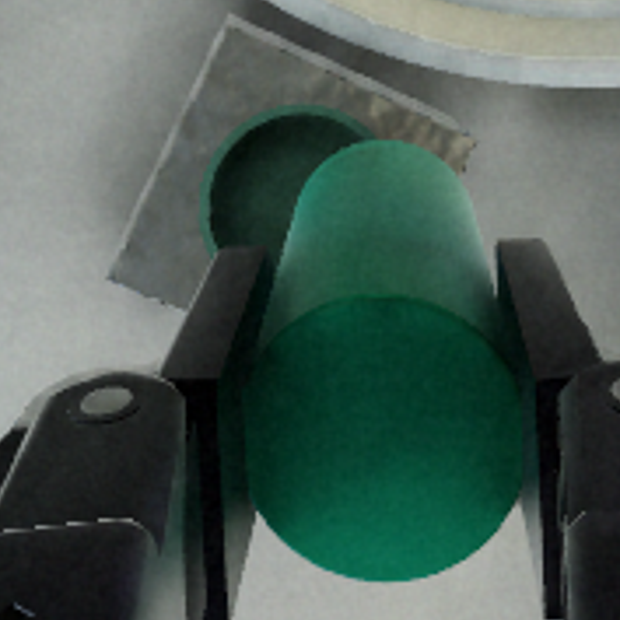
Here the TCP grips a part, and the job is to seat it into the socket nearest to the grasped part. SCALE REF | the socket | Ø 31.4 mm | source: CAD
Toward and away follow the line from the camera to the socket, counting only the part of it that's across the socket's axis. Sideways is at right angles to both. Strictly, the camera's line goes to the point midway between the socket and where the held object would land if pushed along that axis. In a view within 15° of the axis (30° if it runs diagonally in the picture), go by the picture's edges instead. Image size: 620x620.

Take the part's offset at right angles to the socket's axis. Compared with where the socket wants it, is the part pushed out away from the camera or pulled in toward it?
Pushed out
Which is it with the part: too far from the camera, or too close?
Too far from the camera, 6 mm.
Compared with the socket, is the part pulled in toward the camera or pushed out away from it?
Pushed out
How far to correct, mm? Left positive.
11 mm
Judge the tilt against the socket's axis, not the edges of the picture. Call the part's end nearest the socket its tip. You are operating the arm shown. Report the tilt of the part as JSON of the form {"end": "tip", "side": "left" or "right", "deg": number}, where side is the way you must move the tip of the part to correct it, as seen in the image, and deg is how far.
{"end": "tip", "side": "left", "deg": 10.0}
